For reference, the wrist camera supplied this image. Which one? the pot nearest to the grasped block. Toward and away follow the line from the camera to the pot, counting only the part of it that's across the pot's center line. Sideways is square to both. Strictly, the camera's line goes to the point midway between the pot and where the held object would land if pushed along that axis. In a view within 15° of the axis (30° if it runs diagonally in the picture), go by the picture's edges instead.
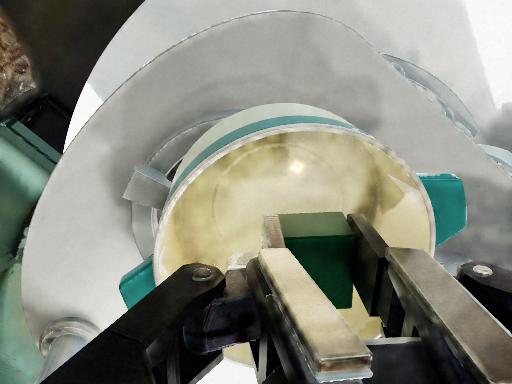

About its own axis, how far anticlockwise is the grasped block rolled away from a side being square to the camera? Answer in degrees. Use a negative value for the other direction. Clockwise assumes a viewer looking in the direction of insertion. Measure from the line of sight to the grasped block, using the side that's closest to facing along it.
-17

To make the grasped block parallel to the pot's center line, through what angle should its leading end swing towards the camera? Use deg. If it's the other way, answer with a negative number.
4

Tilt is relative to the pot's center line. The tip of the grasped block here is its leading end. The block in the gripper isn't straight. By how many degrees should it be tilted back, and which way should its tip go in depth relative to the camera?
4°, tip toward the camera

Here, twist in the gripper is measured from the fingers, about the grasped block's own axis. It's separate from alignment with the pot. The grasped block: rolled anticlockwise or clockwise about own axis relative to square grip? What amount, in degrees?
Anticlockwise, 3°

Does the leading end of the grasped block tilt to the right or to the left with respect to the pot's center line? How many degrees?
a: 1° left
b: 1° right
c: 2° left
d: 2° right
d

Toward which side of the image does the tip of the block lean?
Right

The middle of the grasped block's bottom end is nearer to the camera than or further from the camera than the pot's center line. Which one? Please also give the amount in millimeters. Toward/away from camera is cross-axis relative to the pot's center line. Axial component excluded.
Nearer, 8.9 mm

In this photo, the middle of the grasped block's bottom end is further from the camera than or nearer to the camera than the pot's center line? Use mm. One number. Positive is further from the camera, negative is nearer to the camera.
-8.9
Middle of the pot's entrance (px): (298, 264)
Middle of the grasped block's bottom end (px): (306, 247)
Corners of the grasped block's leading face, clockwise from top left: (270, 213), (342, 210), (339, 278), (271, 281)
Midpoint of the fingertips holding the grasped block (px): (310, 236)
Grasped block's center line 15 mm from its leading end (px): (312, 265)
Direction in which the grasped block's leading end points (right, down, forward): [-0.05, -0.36, 0.93]
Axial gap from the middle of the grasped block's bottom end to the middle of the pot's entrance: 2.8 mm
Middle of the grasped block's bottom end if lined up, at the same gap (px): (299, 268)
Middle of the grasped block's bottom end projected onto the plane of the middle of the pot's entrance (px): (304, 243)
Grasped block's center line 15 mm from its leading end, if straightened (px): (314, 267)
